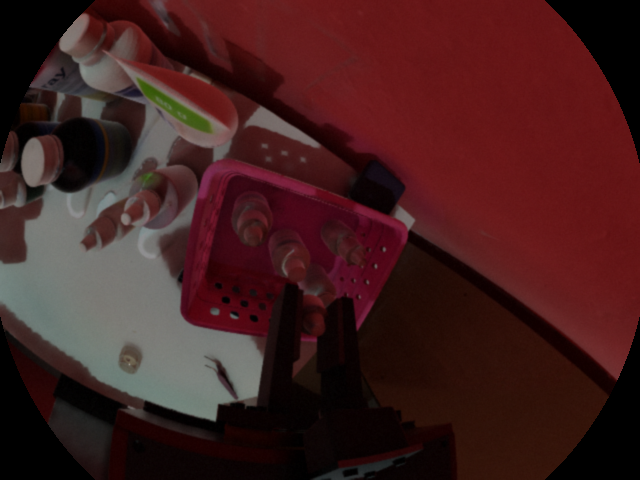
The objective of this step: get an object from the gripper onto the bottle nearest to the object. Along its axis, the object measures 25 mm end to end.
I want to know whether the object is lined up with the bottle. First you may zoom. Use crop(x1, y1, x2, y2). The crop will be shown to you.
crop(250, 250, 360, 360)
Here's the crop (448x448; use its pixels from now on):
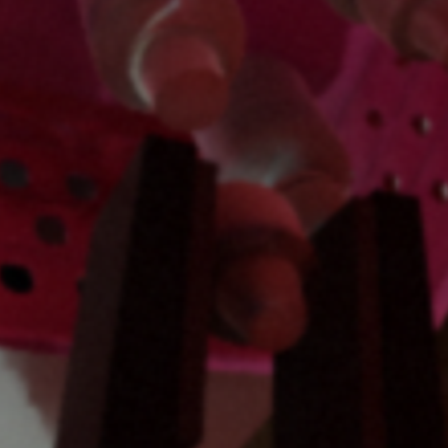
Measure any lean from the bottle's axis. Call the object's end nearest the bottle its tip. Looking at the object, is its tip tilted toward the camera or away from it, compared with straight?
away
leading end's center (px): (231, 242)
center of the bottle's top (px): (192, 100)
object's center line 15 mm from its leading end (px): (256, 289)
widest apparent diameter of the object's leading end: 137 px
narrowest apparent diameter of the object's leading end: 121 px
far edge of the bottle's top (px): (203, 130)
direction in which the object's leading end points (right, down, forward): [-0.26, -0.12, 0.96]
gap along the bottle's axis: 34 mm
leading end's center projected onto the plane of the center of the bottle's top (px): (182, 117)
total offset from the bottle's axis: 4 mm
